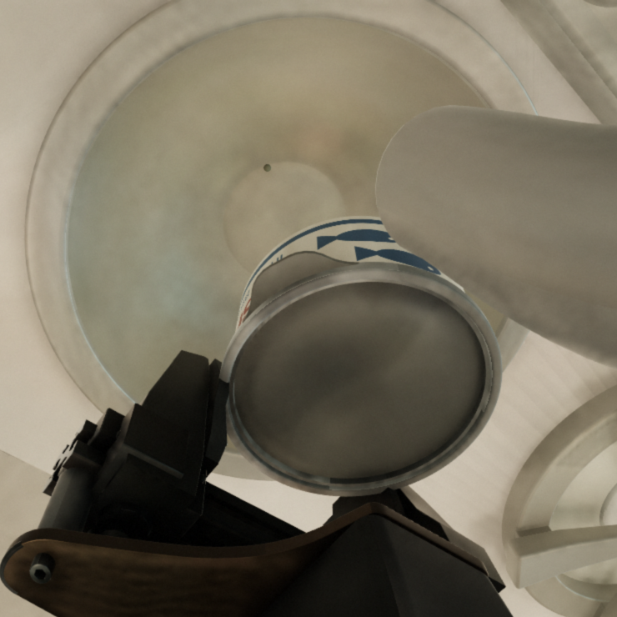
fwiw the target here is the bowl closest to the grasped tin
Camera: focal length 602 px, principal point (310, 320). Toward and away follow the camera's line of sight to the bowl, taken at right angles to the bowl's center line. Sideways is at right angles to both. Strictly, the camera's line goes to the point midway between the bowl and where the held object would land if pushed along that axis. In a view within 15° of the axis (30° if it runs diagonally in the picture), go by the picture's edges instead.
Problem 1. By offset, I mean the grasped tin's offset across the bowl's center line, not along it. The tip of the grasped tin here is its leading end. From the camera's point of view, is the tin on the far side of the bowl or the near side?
The far side
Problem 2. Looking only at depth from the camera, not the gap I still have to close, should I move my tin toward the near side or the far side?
Toward the near side.
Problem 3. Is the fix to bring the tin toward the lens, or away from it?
Toward the lens, 7 mm.
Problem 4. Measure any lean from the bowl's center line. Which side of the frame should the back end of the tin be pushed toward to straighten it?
Right
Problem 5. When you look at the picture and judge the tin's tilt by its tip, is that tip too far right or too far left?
The tip is too far right.
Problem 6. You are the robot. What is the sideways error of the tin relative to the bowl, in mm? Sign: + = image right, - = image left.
+5 mm
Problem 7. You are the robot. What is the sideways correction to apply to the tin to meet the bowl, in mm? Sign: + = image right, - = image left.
-5 mm
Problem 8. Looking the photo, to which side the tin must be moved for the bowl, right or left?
Left
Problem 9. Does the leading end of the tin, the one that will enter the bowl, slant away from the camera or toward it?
toward
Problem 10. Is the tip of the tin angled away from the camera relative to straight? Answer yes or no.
no
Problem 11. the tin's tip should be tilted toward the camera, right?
no
